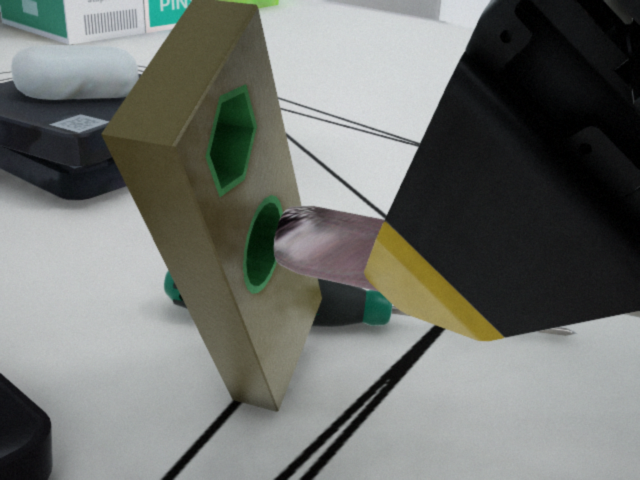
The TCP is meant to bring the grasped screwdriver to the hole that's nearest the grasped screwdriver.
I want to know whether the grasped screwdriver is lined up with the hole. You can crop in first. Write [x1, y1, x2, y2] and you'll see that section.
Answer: [190, 130, 420, 360]
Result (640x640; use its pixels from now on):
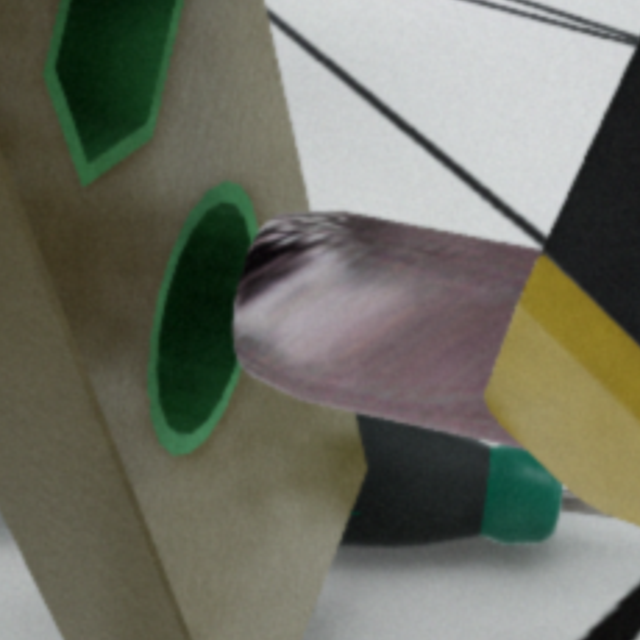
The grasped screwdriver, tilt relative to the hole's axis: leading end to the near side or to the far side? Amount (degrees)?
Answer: Near side, 2 deg
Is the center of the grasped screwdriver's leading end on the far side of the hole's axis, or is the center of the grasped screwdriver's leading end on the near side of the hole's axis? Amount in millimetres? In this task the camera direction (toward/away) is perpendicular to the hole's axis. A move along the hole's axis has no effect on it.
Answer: Near side, 3.7 mm
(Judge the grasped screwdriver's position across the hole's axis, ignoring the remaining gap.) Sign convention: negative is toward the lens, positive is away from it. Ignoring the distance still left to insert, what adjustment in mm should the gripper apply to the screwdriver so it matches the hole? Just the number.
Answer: 3.7
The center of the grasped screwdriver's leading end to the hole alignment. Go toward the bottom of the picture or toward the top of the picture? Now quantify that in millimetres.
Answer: Down, 3.6 mm
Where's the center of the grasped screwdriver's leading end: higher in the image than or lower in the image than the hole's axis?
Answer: Higher
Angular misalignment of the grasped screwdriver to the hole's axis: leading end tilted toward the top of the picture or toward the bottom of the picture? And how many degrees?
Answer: 0 deg
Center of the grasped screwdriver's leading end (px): [249, 290]
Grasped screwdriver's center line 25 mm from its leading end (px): [492, 340]
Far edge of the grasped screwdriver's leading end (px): [272, 296]
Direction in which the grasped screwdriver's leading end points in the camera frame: [-0.95, -0.19, 0.25]
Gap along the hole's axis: 5.2 mm
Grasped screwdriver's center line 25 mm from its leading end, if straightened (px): [491, 339]
